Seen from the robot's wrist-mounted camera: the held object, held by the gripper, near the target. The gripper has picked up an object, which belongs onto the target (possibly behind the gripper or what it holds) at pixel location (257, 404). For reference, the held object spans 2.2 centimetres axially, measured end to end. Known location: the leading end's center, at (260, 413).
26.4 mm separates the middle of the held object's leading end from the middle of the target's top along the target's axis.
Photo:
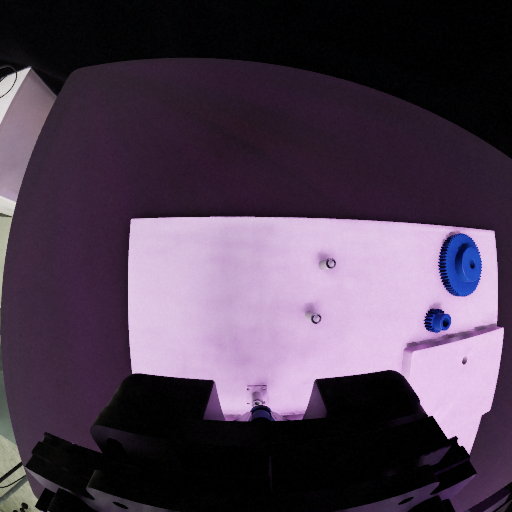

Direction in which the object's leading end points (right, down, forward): [0.01, 0.06, 1.00]
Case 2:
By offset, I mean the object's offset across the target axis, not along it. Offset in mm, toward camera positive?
6.4 mm
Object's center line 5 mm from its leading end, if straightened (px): (261, 417)
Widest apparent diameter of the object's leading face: 23 px
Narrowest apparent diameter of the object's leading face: 18 px
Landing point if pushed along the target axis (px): (258, 396)
